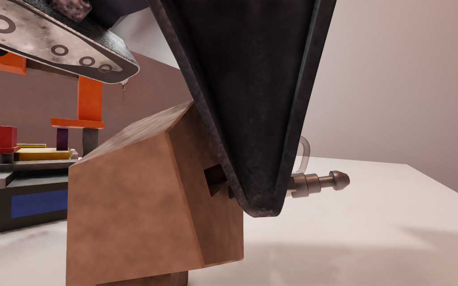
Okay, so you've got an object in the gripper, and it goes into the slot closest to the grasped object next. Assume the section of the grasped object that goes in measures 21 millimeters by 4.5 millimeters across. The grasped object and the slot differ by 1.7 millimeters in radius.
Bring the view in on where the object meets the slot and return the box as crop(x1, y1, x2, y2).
crop(160, 46, 400, 286)
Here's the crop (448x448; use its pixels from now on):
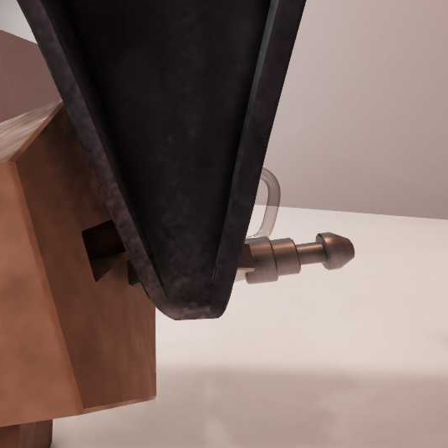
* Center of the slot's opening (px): (111, 242)
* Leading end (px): (134, 275)
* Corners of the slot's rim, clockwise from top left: (80, 231), (122, 215), (132, 249), (95, 282)
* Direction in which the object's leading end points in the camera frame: [-0.95, 0.19, 0.24]
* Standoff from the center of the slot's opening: 2.1 mm
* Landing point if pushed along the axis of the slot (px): (124, 278)
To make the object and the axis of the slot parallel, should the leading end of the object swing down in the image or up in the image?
Down
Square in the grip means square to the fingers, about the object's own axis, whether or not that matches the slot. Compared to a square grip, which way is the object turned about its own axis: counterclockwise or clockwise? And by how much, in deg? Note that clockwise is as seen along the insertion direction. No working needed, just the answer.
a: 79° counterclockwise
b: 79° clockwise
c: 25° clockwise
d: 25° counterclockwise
c
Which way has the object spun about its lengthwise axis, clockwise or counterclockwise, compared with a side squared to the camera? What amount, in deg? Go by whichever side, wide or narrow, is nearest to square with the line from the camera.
Clockwise, 10°
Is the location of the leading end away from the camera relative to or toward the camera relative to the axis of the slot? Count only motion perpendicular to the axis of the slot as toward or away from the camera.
Away
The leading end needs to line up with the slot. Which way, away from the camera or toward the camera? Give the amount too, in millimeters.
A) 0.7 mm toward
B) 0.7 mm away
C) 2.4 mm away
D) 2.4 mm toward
D
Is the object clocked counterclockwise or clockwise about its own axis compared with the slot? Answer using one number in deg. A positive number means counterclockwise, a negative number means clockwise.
-24
